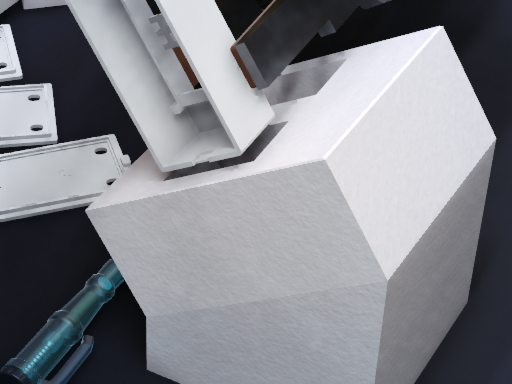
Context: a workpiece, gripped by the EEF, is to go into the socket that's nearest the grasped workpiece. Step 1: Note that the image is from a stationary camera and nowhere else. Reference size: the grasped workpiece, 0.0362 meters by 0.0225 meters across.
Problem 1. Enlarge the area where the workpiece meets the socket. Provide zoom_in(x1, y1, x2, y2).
zoom_in(50, 0, 310, 260)
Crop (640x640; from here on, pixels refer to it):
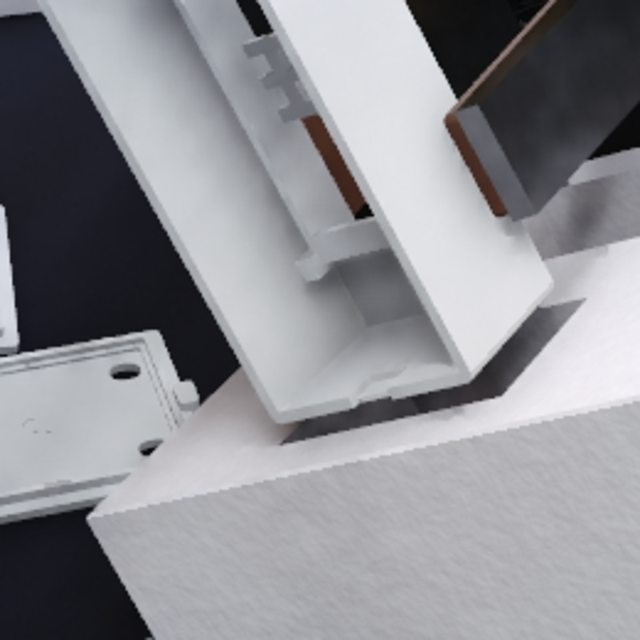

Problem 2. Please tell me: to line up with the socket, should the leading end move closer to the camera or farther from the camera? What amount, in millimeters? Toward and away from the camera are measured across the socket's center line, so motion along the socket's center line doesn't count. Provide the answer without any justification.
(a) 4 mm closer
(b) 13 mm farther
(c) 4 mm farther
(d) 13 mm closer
c

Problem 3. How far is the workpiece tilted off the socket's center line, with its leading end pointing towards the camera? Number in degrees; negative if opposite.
0.7

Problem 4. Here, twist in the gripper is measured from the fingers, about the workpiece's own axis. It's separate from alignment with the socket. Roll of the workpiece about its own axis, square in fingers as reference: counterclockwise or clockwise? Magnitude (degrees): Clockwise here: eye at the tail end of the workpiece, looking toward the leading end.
clockwise, 9.2°

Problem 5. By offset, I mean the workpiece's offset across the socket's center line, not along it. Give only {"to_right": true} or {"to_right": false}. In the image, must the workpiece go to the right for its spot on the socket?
{"to_right": true}

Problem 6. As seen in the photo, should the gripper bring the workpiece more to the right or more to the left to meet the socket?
It should bring it more to the right.

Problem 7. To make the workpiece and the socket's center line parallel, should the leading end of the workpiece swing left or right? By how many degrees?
left, 0.3°
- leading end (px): [419, 358]
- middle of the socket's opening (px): [436, 371]
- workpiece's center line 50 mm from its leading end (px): [236, 23]
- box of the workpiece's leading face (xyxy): [275, 291, 566, 425]
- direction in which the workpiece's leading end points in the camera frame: [0.45, 0.83, 0.31]
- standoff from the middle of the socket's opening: 4 mm
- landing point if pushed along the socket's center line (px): [433, 384]
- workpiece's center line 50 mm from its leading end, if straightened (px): [239, 23]
